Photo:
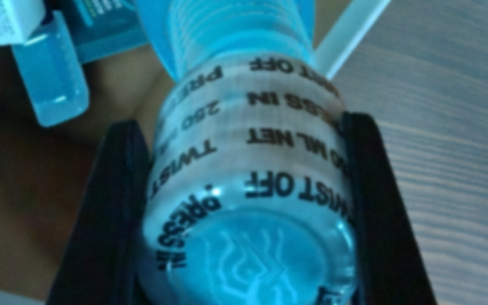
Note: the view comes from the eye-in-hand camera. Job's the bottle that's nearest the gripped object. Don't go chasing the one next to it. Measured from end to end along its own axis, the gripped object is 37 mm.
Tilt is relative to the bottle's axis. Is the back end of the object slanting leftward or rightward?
It slants leftward.

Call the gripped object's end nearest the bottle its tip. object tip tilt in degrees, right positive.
9.1

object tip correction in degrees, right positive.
-9.1

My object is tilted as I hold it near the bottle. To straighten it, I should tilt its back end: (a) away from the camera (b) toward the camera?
a

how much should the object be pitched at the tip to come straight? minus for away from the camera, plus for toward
+6.4°

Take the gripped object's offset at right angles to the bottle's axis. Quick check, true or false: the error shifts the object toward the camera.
False

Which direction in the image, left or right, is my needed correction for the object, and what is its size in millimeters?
Right, 1.2 mm

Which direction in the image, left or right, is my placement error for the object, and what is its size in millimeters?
Left, 1.2 mm

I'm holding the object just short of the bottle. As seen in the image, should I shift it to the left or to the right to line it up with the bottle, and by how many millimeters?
To the right, 1.2 mm
